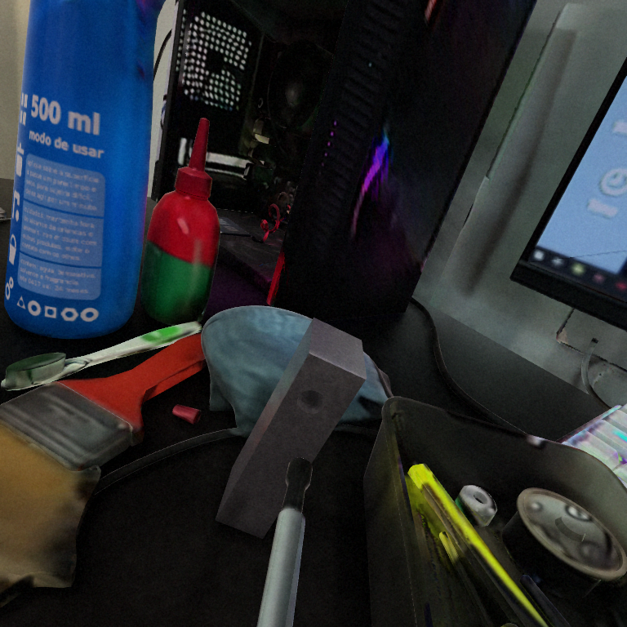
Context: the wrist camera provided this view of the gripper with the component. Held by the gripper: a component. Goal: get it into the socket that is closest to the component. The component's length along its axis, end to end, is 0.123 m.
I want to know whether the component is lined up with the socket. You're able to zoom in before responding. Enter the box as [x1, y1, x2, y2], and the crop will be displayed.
[140, 320, 420, 600]
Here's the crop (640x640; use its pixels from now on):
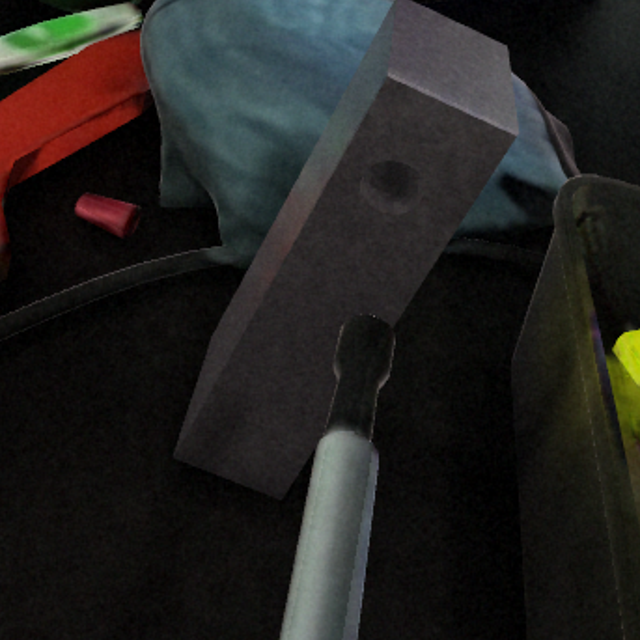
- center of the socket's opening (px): [392, 187]
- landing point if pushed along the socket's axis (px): [384, 187]
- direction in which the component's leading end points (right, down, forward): [0.10, -0.45, 0.89]
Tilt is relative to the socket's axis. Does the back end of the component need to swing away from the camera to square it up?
No
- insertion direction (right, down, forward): [0.05, -0.38, 0.92]
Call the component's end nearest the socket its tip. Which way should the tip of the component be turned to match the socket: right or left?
Left
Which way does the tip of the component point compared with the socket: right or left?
Right
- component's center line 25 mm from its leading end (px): [330, 569]
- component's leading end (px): [368, 331]
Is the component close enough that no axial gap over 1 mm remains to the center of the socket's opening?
no
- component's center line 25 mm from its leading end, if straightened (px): [343, 554]
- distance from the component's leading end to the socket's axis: 1.1 mm
